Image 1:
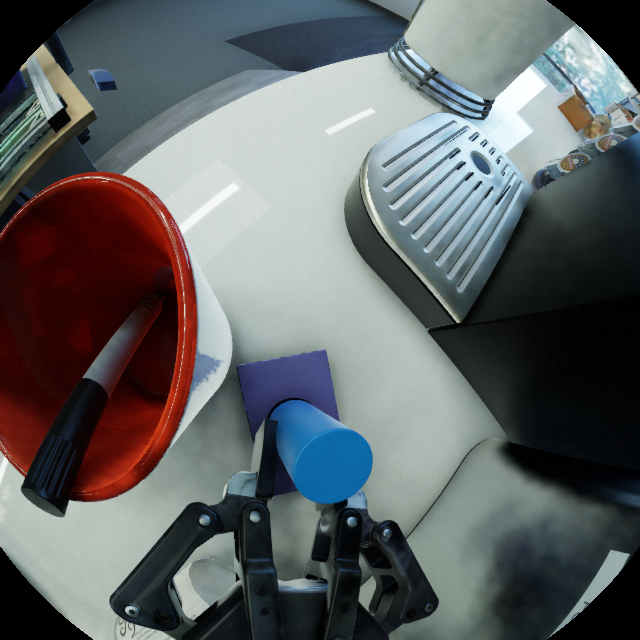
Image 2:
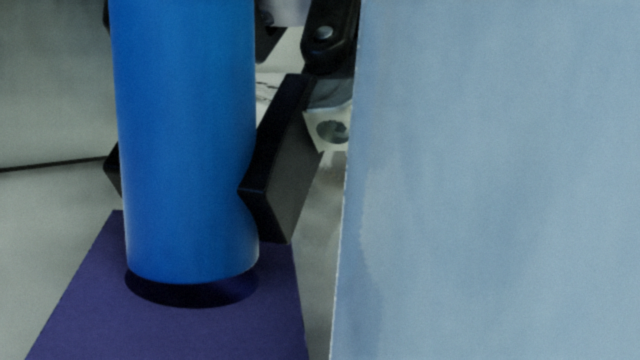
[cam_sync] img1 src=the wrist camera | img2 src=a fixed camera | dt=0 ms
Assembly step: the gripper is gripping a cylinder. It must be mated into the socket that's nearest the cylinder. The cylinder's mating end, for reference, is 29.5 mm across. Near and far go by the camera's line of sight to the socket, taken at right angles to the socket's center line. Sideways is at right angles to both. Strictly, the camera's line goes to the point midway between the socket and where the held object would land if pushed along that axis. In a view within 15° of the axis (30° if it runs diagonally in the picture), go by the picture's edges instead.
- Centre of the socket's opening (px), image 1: (293, 424)
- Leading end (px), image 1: (294, 425)
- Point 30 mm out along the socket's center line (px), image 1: (302, 440)
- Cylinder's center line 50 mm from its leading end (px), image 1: (325, 460)
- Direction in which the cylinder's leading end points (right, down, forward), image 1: [-0.31, 0.11, 0.94]
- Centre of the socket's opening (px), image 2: (193, 277)
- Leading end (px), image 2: (194, 259)
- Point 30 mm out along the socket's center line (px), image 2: (201, 152)
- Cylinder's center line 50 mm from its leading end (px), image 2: (185, 36)
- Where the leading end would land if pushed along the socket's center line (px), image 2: (192, 278)
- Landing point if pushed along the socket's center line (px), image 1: (293, 423)
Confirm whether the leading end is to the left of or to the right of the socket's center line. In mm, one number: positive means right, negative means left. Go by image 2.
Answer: 0.0
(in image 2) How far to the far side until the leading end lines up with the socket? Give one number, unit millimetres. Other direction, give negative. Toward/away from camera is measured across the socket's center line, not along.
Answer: 0.3
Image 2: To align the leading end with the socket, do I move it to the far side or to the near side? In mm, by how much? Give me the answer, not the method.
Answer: Far side, 0.3 mm
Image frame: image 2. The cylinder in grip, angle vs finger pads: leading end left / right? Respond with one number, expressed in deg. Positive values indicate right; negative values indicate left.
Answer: 1.0
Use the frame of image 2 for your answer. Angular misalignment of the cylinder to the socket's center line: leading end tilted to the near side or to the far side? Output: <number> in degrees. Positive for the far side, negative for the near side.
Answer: -1.9
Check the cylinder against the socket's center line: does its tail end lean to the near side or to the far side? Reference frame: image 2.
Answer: Far side
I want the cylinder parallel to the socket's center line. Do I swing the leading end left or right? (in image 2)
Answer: Left
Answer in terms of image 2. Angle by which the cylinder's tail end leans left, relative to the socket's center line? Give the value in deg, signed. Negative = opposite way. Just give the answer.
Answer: 5.5
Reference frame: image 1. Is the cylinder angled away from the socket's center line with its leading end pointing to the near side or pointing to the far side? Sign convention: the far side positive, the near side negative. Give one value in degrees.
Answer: -2.8
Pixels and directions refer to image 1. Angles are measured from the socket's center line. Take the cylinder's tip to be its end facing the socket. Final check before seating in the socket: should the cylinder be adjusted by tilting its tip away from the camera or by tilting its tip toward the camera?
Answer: It should be adjusted by tilting its tip 2.8° away from the camera.
